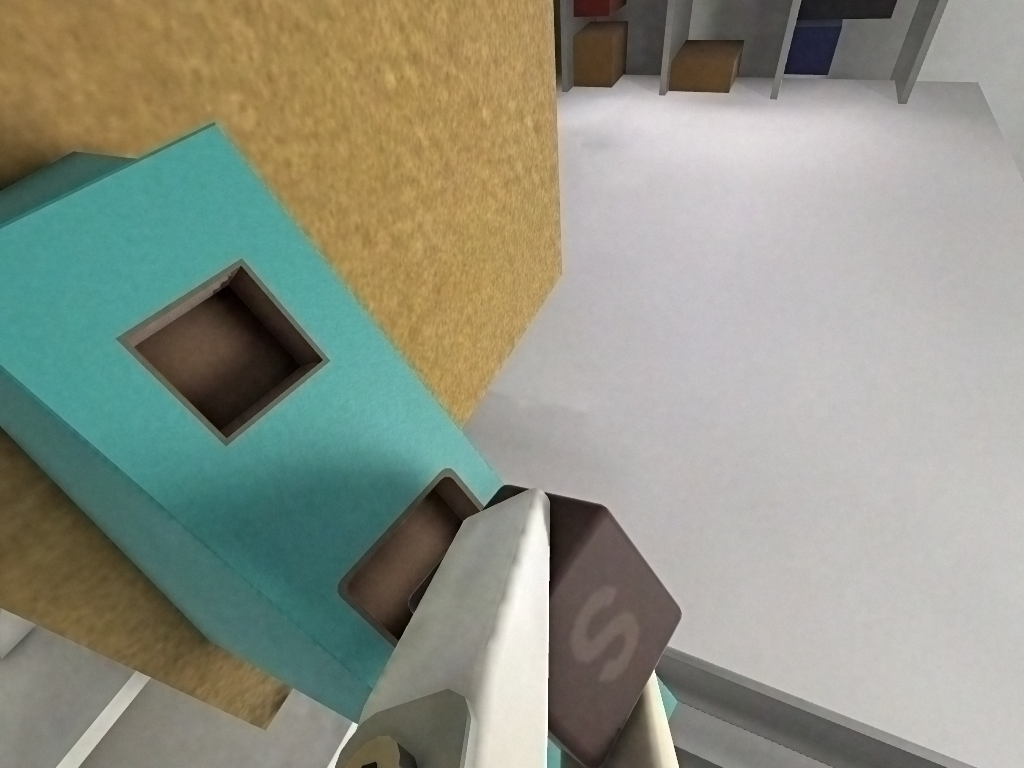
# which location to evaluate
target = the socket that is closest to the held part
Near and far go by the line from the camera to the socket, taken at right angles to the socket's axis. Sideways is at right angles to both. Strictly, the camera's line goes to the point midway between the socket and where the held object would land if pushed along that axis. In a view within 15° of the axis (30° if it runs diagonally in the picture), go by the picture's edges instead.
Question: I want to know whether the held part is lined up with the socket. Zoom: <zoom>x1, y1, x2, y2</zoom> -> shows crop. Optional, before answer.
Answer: <zoom>320, 310, 730, 720</zoom>
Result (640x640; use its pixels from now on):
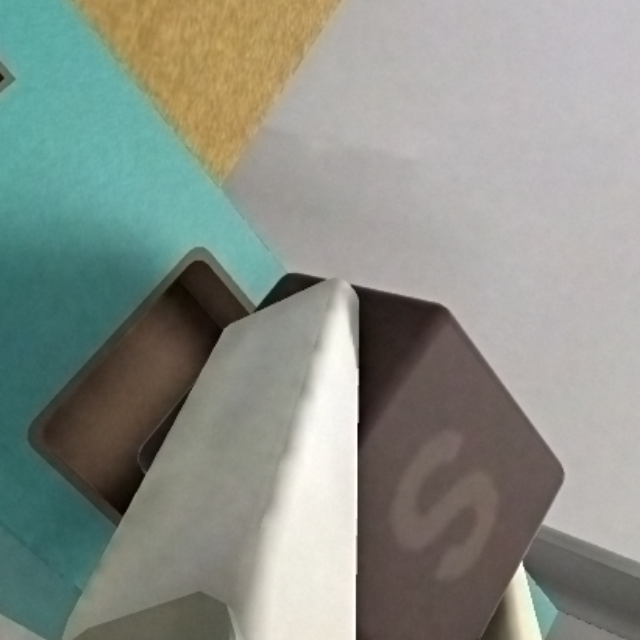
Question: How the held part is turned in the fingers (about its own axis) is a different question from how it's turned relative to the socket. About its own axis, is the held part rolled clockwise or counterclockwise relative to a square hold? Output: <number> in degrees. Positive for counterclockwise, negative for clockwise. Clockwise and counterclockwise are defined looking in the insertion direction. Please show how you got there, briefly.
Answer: Across its leading end, its midline runs from (203, 529) to (345, 339)
Square in the fingers, that would run from (202, 528) to (345, 340)
So it's rolled about 1° counterclockwise
Final answer: 1
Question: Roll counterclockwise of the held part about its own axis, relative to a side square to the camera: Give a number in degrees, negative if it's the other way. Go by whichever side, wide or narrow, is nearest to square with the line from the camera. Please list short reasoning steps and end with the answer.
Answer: Across its leading end, its midline runs from (203, 529) to (345, 339)
Square to the camera, that would run from (226, 544) to (326, 322)
So it's rolled about 16° clockwise
Final answer: -16
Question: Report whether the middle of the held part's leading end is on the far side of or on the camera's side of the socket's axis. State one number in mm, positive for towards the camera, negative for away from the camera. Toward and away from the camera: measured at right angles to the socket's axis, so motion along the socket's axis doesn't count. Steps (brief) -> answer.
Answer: Leading end at (278, 428), socket at (191, 410)
Gap along the axis ≈ 18.1 mm
Pushed straight in, it lands at (213, 397)
Its miss has a component of 14.3 px away from the camera
Scale that way ≈ 5.47 px/mm
Offset = 14.3 / 5.47 = 2.6 mm
Final answer: -2.6
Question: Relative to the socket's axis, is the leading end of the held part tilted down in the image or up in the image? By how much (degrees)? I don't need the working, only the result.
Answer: up, 1°
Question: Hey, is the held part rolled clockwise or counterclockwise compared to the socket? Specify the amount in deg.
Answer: 0°
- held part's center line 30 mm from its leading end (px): (432, 506)
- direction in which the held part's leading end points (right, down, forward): [-0.57, 0.04, 0.82]
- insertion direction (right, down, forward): [-0.58, 0.04, 0.82]
